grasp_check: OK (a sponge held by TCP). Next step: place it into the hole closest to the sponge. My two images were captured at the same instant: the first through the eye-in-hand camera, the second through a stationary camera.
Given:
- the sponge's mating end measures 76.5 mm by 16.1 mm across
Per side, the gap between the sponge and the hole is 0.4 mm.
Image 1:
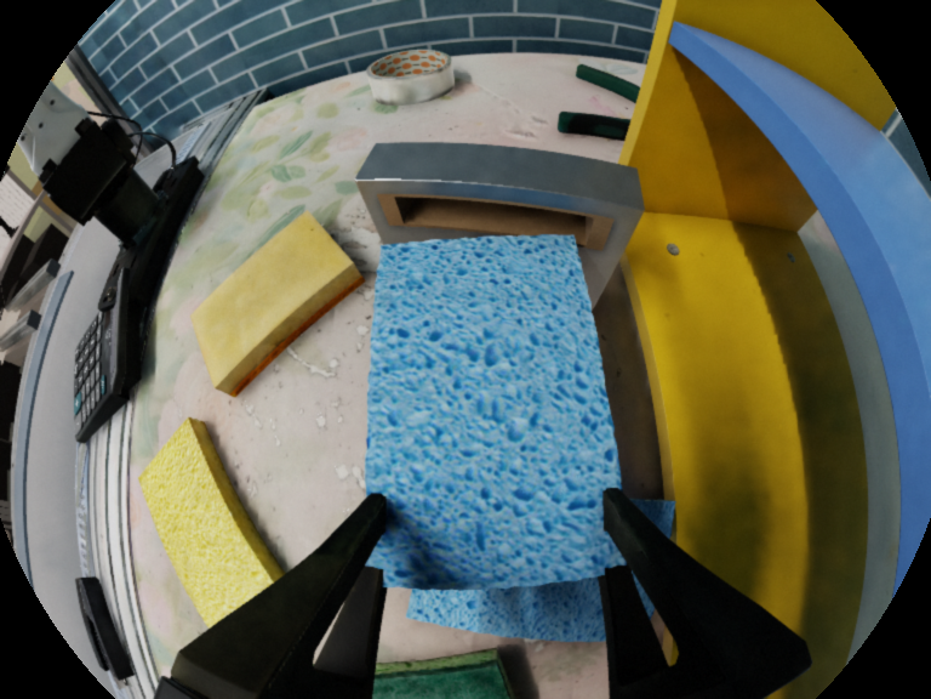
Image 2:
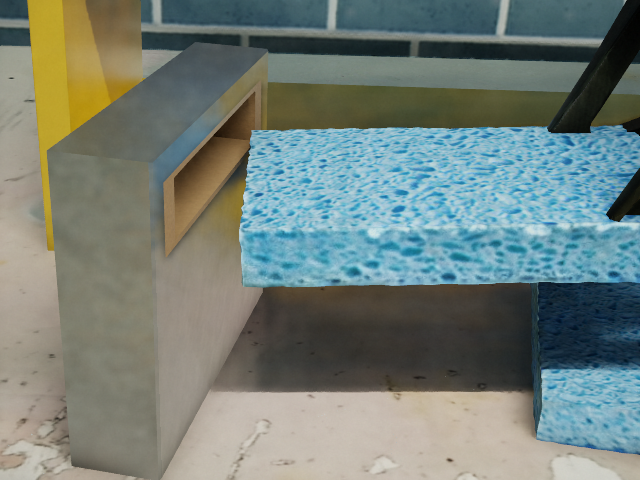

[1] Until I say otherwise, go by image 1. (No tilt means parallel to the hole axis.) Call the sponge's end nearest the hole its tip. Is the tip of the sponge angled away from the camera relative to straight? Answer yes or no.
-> yes
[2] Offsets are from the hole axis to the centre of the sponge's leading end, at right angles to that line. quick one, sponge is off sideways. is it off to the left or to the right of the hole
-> to the left
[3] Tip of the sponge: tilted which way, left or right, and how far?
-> 13° to the left
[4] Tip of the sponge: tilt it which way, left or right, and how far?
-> 13° to the right
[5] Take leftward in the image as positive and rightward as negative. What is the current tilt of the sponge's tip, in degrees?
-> 13°
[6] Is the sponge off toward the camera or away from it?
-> away
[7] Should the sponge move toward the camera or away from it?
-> toward
